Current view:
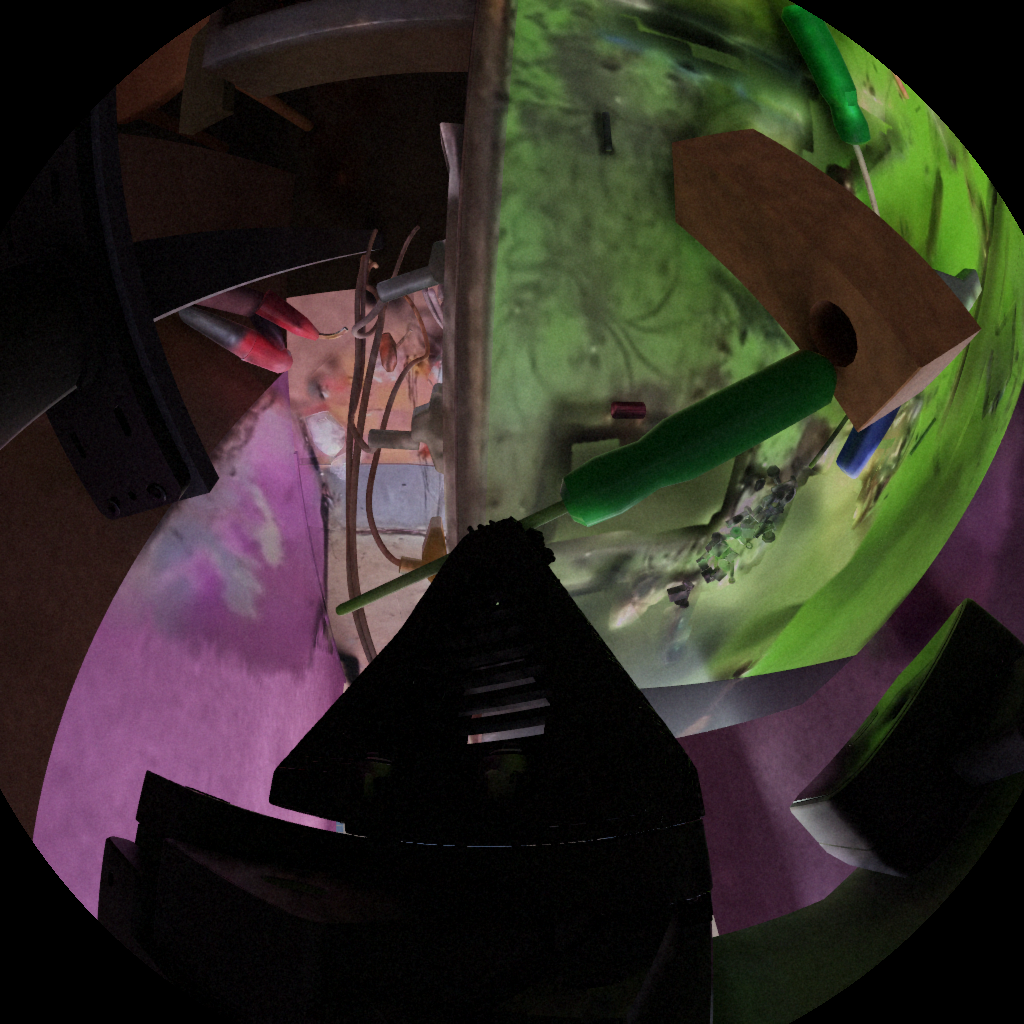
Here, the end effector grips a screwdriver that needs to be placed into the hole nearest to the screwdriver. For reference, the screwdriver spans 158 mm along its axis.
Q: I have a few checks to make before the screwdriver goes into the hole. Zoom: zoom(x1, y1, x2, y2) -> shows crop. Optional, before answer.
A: zoom(640, 240, 930, 530)
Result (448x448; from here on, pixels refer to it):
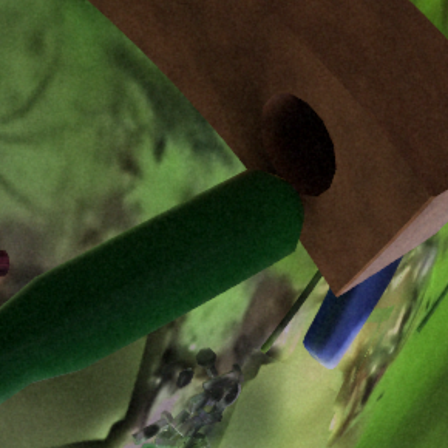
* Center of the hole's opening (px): [296, 145]
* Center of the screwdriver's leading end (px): [286, 203]
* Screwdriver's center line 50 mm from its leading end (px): [68, 316]
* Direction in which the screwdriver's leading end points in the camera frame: [0.87, -0.44, -0.20]
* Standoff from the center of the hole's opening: 0.5 mm
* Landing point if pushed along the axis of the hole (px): [288, 202]

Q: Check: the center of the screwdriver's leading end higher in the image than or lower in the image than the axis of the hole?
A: Lower

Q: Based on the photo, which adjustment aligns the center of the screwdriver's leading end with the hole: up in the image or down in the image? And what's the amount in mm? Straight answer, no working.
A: Up, 8.1 mm

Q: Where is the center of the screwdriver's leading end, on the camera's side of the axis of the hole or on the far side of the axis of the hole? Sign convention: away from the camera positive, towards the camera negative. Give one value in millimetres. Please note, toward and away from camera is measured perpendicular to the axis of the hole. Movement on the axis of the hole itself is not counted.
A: 10.0

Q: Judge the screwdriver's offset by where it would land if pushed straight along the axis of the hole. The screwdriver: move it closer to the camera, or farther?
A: Closer

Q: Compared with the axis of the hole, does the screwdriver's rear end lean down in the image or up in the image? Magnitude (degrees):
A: Down, 0.8°

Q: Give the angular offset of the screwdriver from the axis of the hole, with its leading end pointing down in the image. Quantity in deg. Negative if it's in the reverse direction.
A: -0.8

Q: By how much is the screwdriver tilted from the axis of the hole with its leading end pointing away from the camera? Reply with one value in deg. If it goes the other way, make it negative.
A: -1.1
